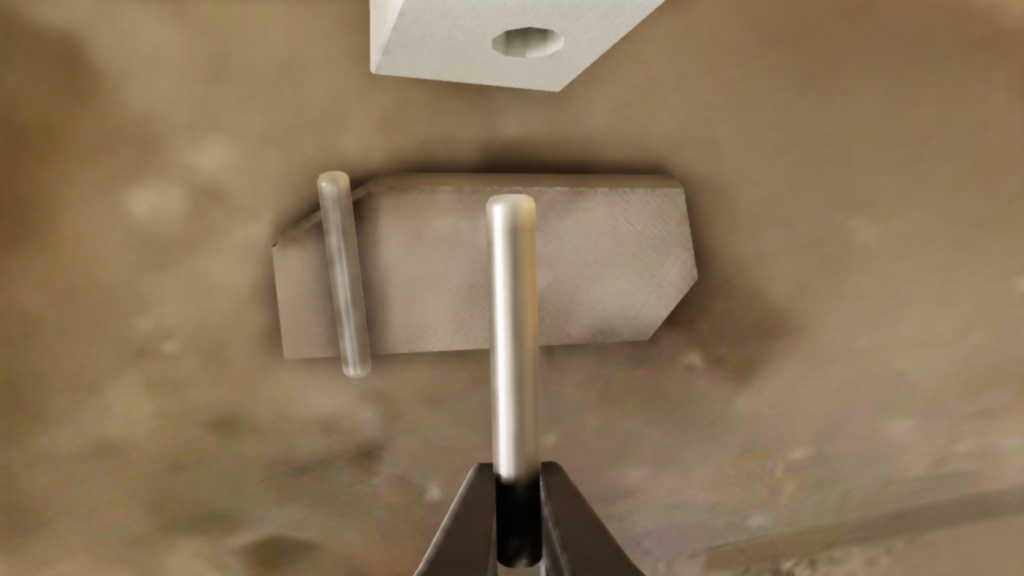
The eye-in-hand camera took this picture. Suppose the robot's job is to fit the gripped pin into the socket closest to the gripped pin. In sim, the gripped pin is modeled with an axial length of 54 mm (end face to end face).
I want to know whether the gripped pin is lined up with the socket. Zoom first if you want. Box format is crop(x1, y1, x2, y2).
crop(220, 6, 790, 576)
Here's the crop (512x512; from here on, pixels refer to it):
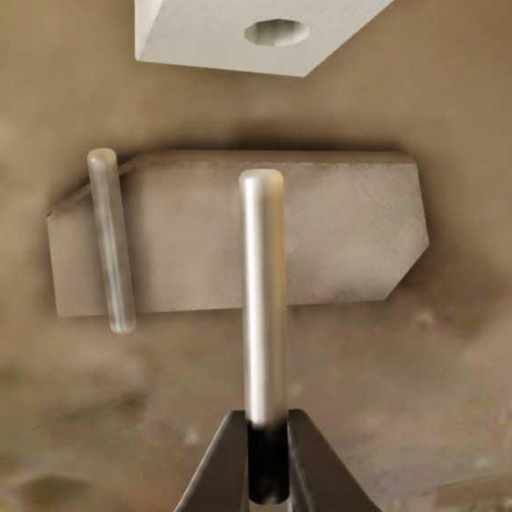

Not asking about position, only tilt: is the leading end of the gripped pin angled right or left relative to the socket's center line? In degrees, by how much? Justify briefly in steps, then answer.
Leading end at (260, 170)
50 mm back along its center line: (268, 475)
If it were straight, that would be at (268, 489)
The difference has a component of 0.7 px left
At about 6.27 px/mm, that's 0.7 / 6.27 = 0.1 mm
Its back end leans asin(0.1 / 50) = 0° that way
So: 0°

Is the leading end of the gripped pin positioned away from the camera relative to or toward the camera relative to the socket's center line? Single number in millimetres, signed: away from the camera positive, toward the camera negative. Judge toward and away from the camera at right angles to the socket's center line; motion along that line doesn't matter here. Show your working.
Leading end at (260, 170), socket at (276, 33)
Gap along the axis ≈ 22.8 mm
Pushed straight in, it lands at (257, 31)
Its miss has a component of 2.3 px toward the camera
Scale that way ≈ 2.53 px/mm
Offset = 2.3 / 2.53 = 0.9 mm
So: -0.9

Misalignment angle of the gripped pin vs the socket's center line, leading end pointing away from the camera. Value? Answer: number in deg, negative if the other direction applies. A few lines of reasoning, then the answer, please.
If it were straight, the gripped pin would be seen about 78° from end-on
It's seen about 86° from end-on
Its back end leans 86 - 78 = 8° away from the camera, so its leading end points toward the camera
So: -8
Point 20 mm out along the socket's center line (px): (279, 153)
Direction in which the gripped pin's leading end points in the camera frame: [-0.02, -1.00, -0.06]
